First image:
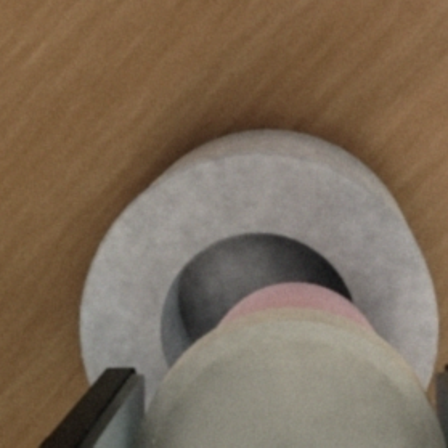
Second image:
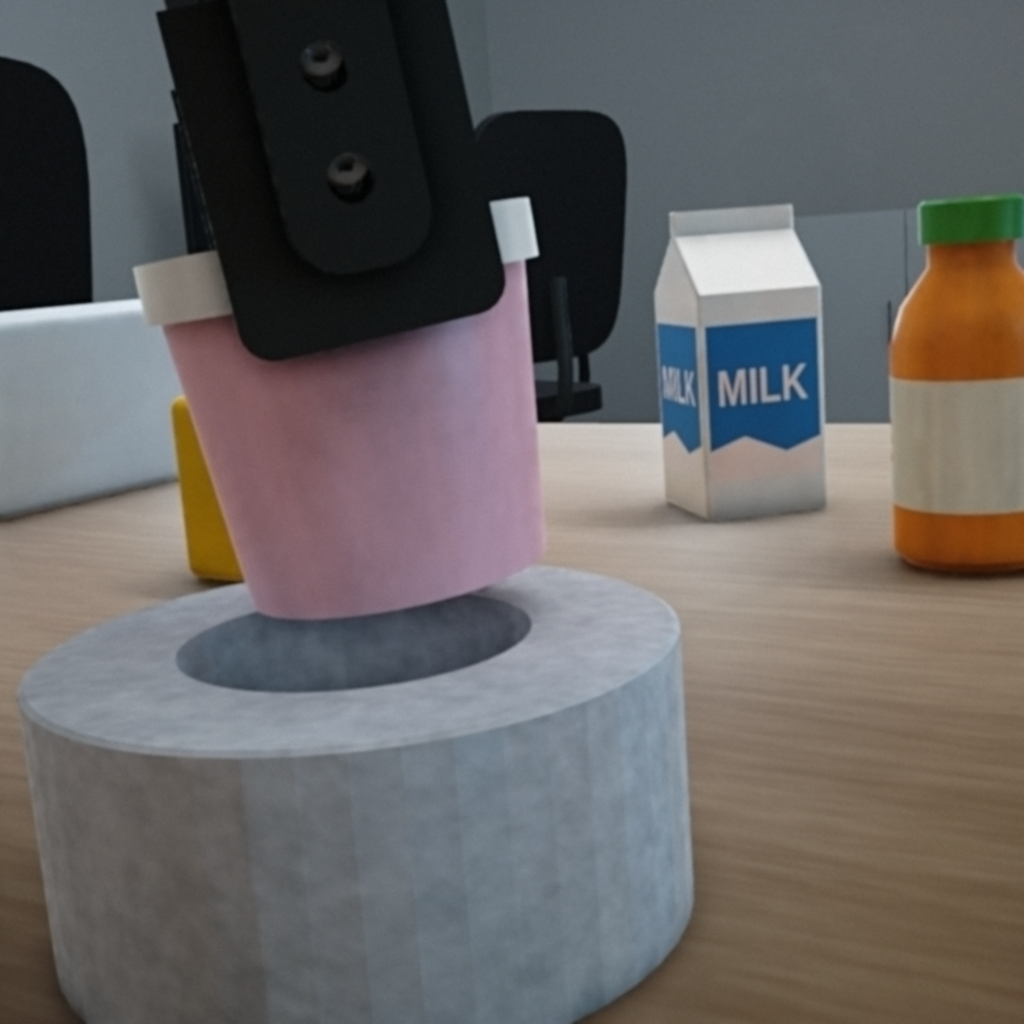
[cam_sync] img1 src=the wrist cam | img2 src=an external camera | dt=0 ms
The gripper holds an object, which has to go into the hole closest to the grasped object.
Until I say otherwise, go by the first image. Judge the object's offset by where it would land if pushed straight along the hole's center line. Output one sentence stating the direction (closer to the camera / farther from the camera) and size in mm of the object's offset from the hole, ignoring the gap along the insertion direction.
The object is 7.0 mm farther from the camera.
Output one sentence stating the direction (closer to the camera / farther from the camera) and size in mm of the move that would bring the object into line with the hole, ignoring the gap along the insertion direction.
Move it 7.0 mm closer to the camera.
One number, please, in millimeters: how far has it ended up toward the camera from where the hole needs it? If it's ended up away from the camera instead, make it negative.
-7.0 mm
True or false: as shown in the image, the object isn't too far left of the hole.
True
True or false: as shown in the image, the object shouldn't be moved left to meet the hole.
False
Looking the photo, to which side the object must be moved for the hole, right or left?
Left
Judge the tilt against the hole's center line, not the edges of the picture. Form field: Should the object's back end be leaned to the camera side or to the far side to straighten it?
The back end should be leaned 5.9° to the far side.
